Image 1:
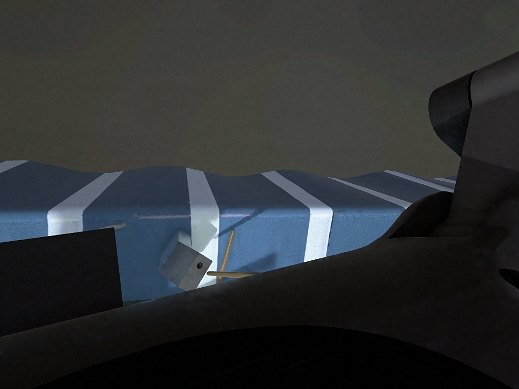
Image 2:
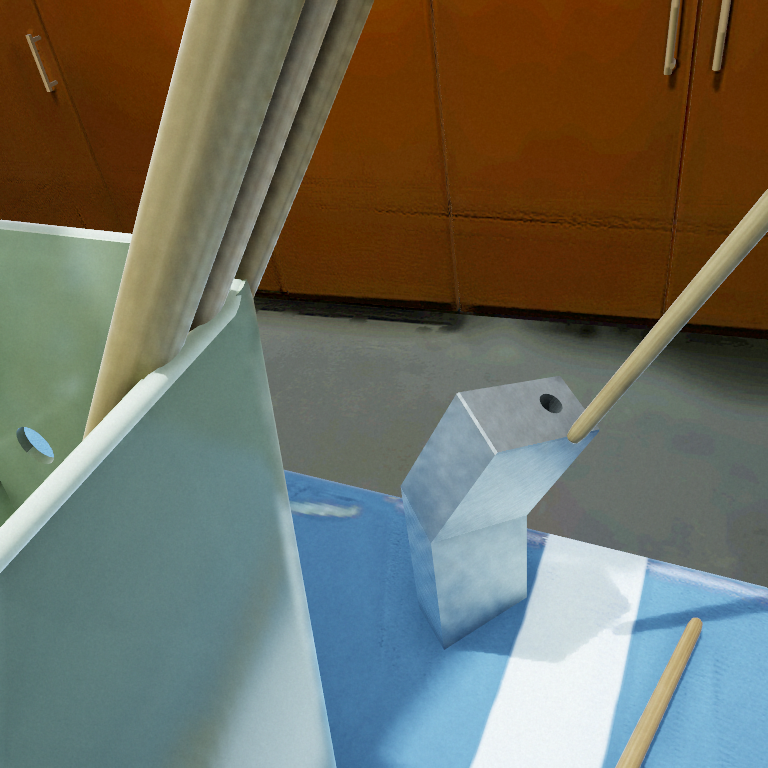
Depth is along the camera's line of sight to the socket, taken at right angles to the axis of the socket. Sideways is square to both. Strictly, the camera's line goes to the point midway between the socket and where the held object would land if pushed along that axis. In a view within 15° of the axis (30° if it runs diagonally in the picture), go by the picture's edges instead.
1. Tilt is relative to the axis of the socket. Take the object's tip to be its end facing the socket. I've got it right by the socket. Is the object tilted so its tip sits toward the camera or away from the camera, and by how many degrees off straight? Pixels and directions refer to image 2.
Tip toward the camera, 17°

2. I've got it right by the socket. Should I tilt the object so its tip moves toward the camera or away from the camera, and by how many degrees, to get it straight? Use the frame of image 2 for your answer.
Tip away from the camera, 17°

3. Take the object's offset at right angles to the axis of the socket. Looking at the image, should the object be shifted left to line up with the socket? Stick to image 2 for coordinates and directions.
Yes

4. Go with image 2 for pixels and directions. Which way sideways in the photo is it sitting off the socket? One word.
right

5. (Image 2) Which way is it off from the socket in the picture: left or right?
Right

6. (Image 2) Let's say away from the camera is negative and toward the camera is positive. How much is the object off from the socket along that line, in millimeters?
+7.1 mm

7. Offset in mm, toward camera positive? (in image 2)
7.1 mm
